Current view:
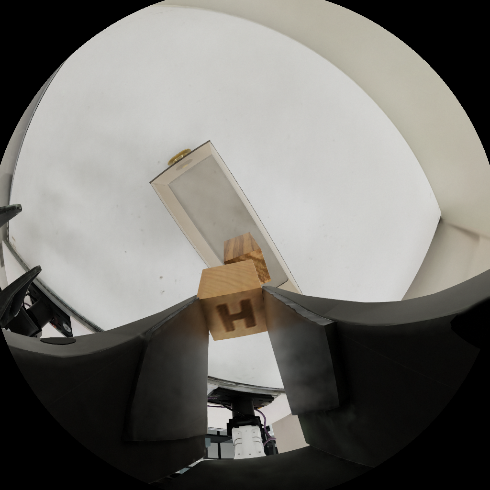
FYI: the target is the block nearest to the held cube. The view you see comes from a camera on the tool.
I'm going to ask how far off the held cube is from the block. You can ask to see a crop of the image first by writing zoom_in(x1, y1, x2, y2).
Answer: zoom_in(140, 200, 300, 360)
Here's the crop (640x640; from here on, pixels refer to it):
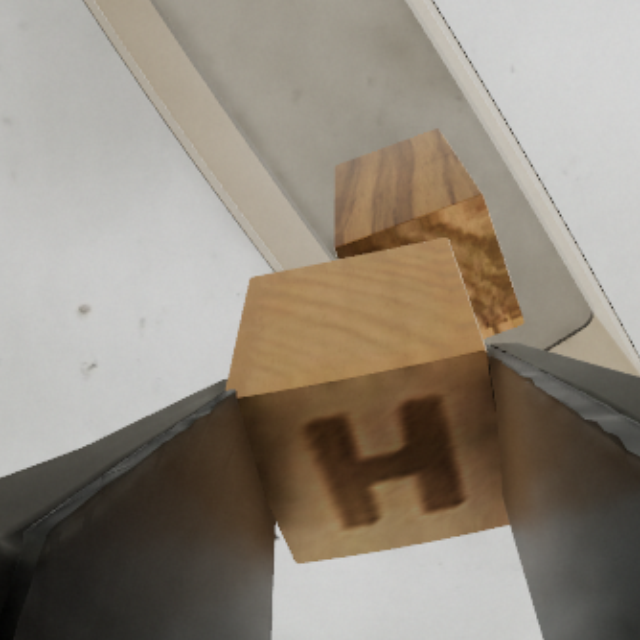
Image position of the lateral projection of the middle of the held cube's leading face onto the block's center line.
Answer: (454, 356)
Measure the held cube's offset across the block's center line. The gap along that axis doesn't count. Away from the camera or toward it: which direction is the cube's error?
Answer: Toward the camera.
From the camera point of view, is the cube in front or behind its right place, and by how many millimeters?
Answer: In front, 6 mm
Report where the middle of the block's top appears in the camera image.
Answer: (433, 288)
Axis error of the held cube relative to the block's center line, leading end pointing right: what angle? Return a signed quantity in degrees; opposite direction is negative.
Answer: 1
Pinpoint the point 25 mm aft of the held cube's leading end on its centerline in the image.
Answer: (378, 448)
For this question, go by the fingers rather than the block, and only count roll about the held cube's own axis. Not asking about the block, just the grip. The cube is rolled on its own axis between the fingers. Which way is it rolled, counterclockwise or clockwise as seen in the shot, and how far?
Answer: Counterclockwise, 6°
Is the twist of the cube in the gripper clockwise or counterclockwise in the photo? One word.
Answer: counterclockwise
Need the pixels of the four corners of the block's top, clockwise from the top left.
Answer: (332, 247), (483, 192), (526, 324), (387, 375)
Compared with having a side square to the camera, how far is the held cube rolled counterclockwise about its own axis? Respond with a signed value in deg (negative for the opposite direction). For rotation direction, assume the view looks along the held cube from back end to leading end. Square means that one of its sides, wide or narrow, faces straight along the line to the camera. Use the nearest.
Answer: 8
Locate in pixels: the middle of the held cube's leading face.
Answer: (368, 340)
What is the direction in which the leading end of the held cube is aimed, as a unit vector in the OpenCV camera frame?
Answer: [-0.11, -0.34, 0.93]
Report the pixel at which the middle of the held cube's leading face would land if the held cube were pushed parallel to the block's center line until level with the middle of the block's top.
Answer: (362, 273)
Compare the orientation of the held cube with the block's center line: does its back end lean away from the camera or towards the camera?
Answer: Away
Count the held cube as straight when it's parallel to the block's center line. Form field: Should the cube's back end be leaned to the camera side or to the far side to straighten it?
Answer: The back end should be leaned 4° to the camera side.
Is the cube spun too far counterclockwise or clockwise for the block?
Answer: Clockwise
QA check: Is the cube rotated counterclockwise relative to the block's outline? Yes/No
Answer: No
